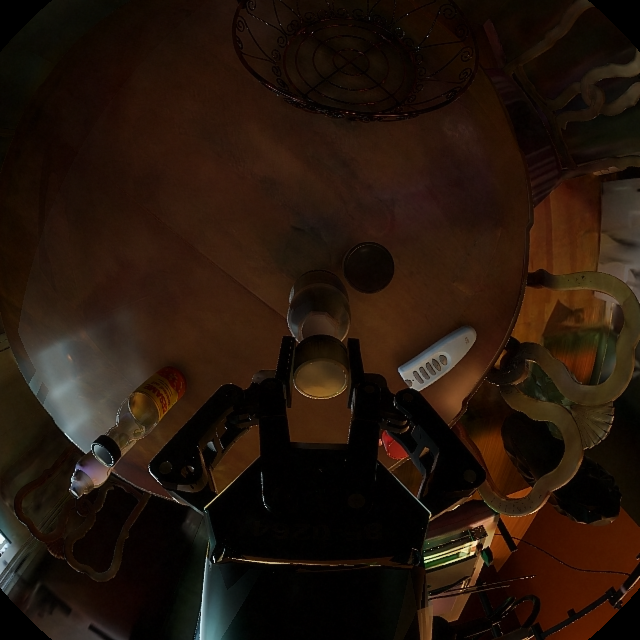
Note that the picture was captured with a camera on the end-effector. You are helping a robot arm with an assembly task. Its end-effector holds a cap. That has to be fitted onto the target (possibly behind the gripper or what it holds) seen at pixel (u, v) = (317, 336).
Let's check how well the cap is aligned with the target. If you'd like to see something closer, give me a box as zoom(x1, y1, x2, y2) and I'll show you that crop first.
zoom(270, 280, 380, 390)
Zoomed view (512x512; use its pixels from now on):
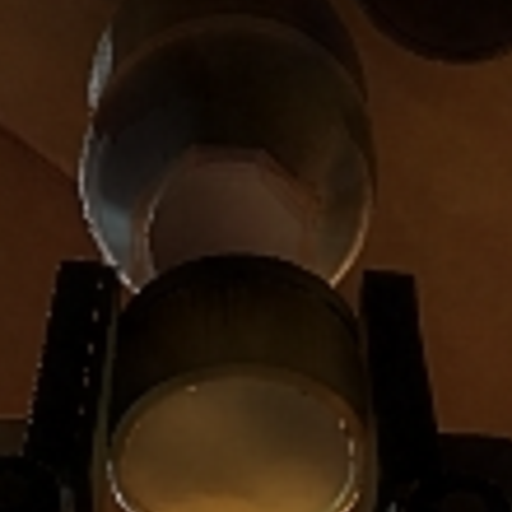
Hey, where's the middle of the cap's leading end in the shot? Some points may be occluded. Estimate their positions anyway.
[236, 357]
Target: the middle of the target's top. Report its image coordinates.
[222, 263]
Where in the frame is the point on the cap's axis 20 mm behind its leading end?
[238, 466]
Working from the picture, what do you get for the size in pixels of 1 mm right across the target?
7.1
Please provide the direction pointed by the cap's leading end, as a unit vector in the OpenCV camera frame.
[-0.01, -0.54, 0.84]
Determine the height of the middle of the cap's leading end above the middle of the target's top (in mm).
17.5 mm
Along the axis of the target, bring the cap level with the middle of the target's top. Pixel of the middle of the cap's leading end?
[236, 313]
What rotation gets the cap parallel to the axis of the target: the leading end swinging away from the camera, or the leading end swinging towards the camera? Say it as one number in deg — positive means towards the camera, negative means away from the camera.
-19
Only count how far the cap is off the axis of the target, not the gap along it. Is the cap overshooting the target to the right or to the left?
right
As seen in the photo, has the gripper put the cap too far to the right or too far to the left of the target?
It has put it too far to the right.
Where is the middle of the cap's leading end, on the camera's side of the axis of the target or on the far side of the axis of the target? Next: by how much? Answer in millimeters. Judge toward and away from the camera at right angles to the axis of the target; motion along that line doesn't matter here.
Far side, 7.5 mm
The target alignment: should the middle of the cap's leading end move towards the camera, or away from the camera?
Towards
